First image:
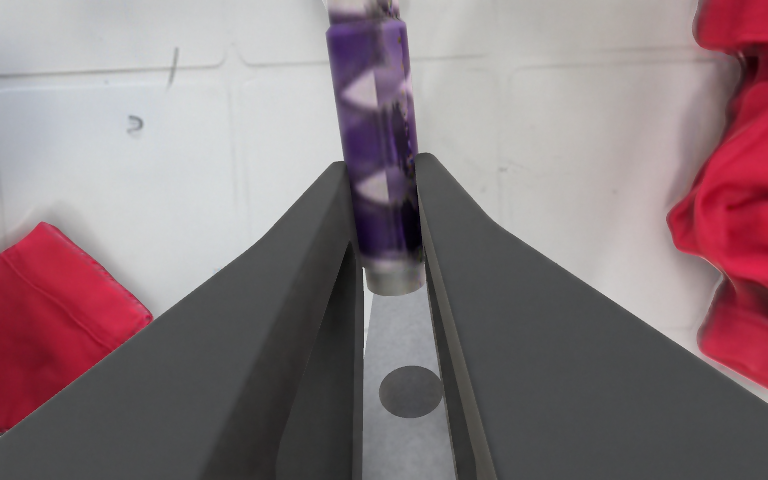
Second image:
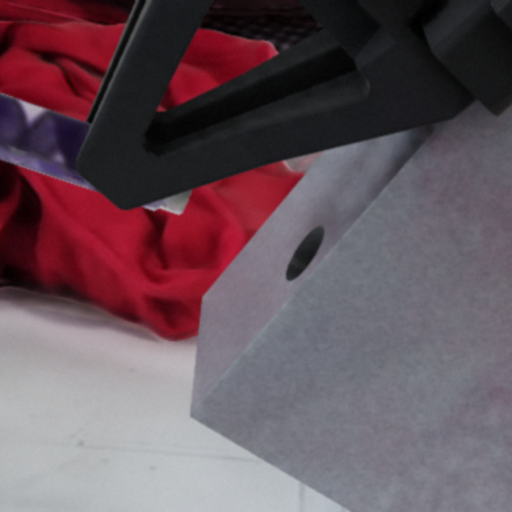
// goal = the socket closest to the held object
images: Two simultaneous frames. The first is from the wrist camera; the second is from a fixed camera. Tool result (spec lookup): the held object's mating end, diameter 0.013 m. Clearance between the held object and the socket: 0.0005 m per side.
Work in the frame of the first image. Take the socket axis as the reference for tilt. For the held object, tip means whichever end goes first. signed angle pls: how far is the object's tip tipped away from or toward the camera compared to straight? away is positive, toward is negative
-15°
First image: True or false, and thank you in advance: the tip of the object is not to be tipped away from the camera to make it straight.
False
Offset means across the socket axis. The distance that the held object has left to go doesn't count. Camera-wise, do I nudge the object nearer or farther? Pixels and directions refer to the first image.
nearer
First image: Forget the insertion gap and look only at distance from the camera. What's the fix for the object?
Move it toward the camera.
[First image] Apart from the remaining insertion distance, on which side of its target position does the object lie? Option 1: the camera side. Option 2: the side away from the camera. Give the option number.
2
